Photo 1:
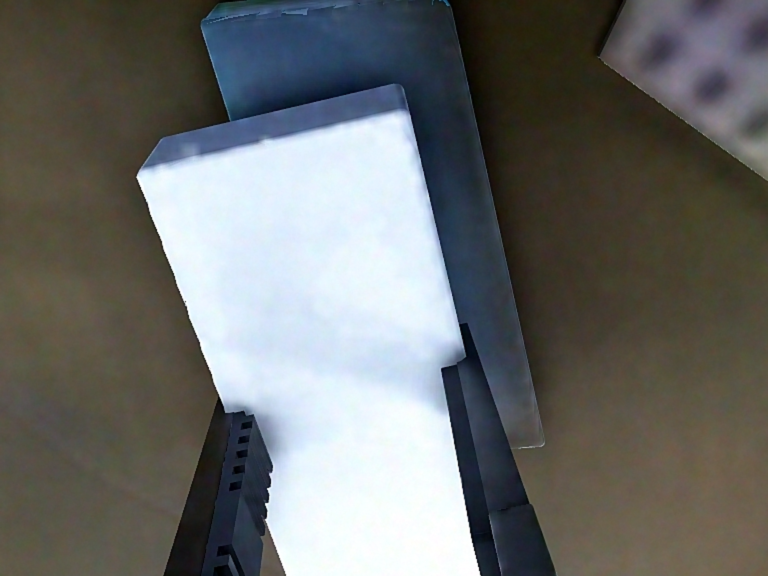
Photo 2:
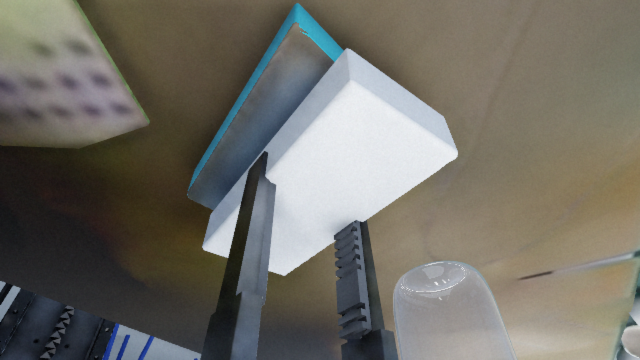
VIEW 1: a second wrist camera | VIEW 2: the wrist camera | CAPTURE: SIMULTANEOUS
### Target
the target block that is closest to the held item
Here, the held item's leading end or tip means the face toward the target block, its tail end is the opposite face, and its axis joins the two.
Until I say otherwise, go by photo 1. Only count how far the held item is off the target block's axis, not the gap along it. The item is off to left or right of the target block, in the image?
Left
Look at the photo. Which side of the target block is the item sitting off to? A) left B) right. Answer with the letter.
A
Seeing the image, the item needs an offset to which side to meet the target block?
The right
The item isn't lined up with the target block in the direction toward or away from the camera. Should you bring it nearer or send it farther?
Nearer
